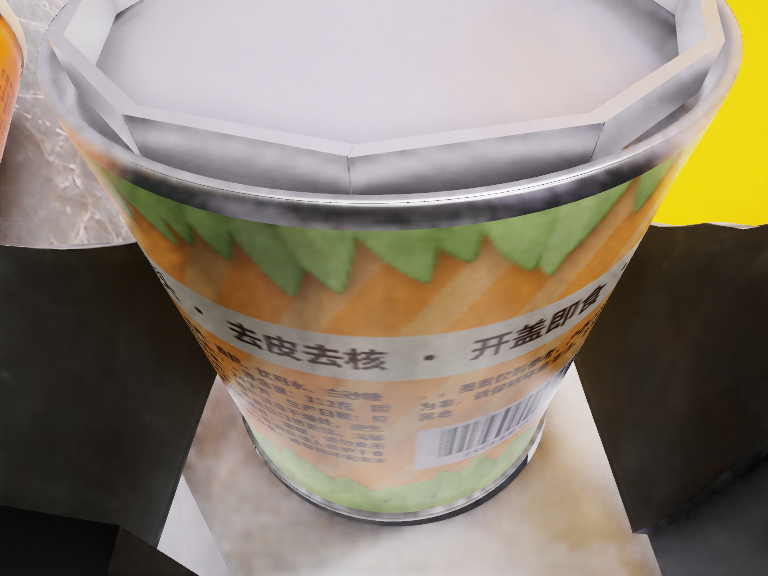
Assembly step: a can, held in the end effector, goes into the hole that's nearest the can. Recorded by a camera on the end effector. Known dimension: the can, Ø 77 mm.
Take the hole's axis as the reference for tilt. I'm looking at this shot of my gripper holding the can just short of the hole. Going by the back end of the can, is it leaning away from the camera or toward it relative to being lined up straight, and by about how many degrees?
Toward the camera, 8°
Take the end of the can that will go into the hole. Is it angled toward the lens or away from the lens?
Away from the lens
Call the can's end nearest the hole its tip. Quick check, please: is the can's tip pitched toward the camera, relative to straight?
No
